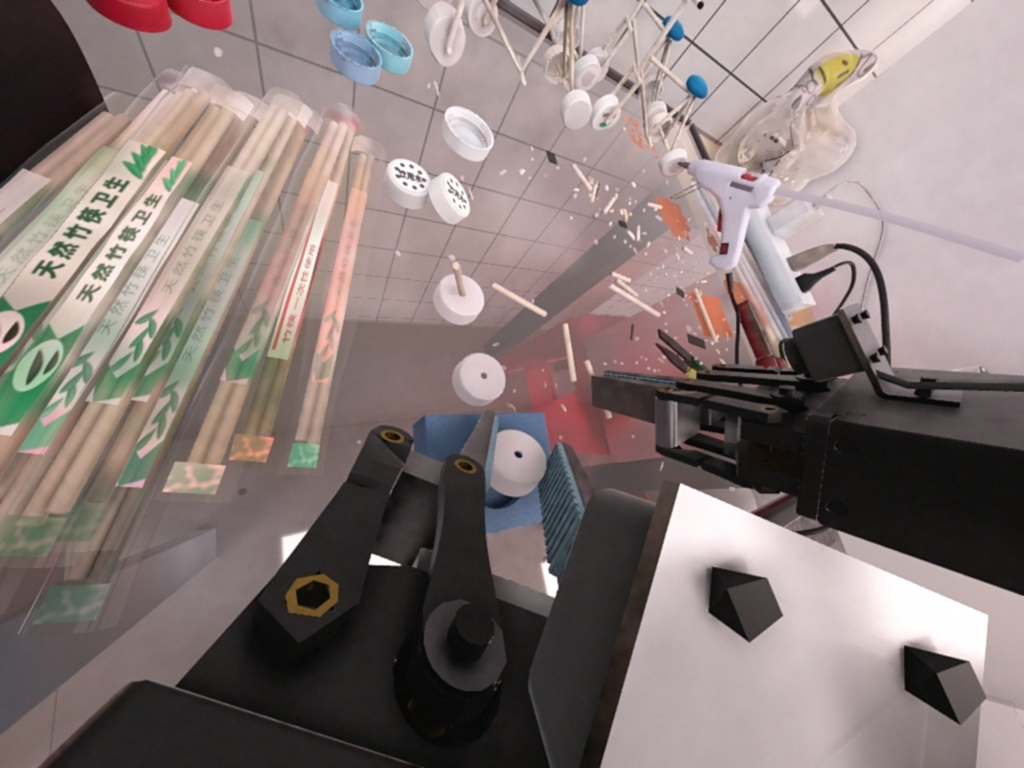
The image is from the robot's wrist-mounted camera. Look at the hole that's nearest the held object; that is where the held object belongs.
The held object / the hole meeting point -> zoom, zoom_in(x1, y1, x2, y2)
zoom_in(390, 390, 550, 550)
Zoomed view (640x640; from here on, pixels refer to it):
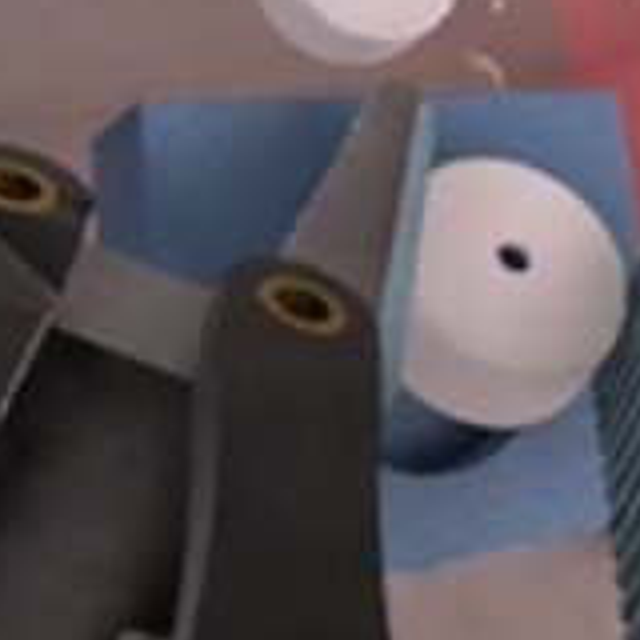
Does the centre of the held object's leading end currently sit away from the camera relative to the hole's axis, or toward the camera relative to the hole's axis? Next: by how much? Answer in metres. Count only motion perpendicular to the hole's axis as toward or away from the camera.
Away, 0.003 m
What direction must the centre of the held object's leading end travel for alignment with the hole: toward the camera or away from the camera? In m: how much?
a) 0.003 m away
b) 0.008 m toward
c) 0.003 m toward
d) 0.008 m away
c
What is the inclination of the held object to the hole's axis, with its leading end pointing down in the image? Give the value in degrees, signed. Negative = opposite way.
25
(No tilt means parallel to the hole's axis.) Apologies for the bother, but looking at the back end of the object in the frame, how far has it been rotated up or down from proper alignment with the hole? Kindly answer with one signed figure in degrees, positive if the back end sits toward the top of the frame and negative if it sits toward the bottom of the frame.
+25°
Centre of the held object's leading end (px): (479, 308)
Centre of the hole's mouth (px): (432, 326)
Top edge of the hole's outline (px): (405, 187)
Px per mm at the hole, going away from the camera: 7.2
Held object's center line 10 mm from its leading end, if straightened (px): (521, 299)
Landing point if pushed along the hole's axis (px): (454, 314)
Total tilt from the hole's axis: 25 deg
